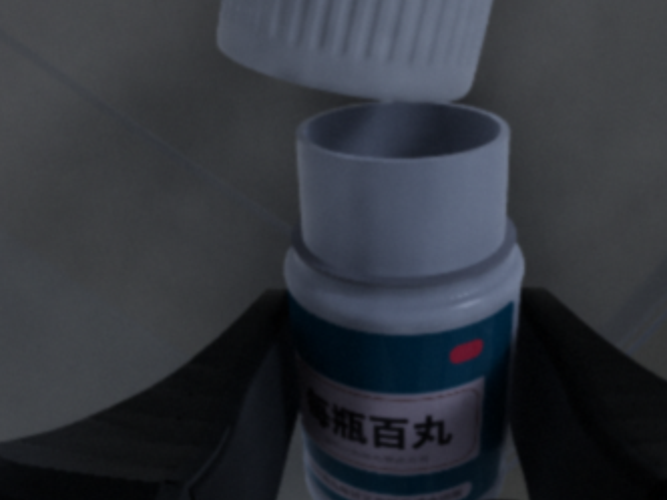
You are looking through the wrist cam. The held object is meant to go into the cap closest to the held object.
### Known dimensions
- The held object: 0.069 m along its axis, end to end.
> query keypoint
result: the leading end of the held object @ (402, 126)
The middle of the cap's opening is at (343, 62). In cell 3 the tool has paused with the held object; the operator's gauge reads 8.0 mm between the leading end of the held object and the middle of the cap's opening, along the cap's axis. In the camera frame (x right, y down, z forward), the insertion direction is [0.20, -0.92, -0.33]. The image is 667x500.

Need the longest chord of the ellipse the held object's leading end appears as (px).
213 px

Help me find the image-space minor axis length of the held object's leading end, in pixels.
61 px

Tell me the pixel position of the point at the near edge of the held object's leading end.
(401, 161)

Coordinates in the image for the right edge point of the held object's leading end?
(508, 126)

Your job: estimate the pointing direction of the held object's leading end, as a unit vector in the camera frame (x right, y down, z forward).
[-0.02, -0.95, -0.33]

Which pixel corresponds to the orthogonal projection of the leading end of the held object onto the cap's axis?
(333, 115)

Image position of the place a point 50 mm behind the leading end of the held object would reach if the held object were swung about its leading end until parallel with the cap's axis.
(340, 395)

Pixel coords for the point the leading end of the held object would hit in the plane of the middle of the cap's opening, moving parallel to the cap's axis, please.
(414, 74)

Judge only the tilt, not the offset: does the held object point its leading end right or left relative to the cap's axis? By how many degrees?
left, 13°

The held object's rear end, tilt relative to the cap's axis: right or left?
right

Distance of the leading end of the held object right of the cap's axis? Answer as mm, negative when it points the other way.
10

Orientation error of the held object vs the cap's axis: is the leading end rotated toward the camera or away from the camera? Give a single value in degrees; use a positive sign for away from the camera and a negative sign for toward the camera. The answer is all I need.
0

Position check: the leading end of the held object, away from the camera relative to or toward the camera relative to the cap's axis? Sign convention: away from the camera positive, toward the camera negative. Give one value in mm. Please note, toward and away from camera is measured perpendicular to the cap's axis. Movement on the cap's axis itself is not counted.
2

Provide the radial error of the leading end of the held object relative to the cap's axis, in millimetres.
10 mm
